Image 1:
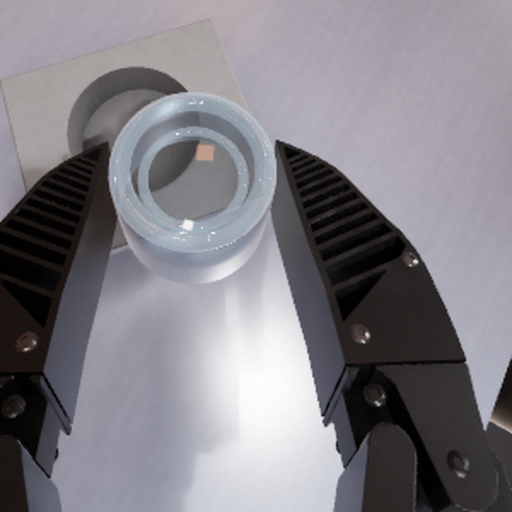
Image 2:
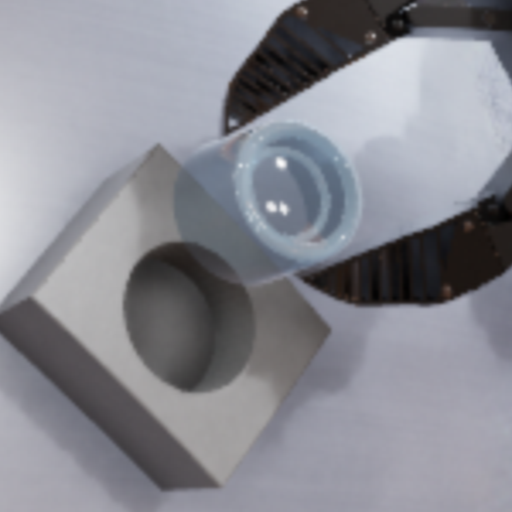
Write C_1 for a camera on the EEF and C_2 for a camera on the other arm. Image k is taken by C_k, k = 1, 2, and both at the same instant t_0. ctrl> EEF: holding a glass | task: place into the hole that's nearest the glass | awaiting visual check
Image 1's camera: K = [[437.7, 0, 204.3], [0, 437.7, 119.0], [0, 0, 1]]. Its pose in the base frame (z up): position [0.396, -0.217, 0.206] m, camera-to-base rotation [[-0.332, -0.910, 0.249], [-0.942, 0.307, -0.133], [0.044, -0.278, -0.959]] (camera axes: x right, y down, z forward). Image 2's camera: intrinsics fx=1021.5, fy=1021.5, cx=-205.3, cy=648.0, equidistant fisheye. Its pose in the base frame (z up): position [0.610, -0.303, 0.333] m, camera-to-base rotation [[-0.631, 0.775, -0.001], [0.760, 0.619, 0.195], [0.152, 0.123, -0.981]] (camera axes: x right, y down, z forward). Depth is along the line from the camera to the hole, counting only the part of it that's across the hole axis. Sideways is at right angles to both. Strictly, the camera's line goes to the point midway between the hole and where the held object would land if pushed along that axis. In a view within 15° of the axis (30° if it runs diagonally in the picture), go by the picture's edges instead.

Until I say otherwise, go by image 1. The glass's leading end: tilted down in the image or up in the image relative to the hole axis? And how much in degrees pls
down, 10 deg
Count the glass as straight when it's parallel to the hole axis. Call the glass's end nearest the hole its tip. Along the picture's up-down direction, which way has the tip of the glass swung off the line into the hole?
Downward
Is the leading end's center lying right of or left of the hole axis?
right
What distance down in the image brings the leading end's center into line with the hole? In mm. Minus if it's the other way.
-31.0
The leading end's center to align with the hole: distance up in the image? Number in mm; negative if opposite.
31.0
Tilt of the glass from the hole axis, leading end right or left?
right
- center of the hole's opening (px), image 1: [134, 128]
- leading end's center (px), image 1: [194, 207]
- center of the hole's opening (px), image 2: [191, 316]
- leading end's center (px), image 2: [241, 211]
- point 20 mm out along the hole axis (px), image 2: [223, 305]
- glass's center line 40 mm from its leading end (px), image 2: [298, 190]
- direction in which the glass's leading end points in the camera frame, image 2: [-0.02, -0.23, 0.97]
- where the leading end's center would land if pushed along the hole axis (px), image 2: [223, 219]
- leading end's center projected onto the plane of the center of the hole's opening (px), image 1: [193, 209]
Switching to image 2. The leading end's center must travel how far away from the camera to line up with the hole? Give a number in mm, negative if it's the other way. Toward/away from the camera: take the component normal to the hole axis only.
-28.7
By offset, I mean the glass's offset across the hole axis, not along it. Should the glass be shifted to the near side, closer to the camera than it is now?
Yes
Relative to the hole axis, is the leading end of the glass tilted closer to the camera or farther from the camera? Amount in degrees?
farther, 10 deg
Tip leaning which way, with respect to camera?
Away from the camera.
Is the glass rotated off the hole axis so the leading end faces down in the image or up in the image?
up
